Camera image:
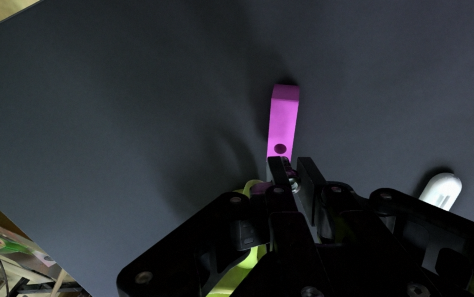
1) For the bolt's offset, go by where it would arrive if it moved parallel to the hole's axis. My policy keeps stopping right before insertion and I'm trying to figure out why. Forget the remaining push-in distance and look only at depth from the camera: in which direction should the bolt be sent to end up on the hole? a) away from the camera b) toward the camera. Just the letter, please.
a
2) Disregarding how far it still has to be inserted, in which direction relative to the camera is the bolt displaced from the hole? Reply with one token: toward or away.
toward
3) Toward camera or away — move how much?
3.8 mm away from the camera.
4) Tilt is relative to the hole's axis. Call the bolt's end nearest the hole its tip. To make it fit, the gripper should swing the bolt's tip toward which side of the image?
Right
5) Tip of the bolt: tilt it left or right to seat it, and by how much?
Right by 14°
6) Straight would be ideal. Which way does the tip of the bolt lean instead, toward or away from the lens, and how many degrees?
Away from the lens, 5°
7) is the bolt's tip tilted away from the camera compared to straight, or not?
yes
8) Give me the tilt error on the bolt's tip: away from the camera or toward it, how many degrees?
Away from the camera, 5°
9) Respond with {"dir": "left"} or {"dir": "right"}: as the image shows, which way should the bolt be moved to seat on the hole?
{"dir": "left"}
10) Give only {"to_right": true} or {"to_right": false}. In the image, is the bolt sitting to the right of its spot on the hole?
{"to_right": true}
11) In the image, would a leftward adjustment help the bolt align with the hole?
Yes
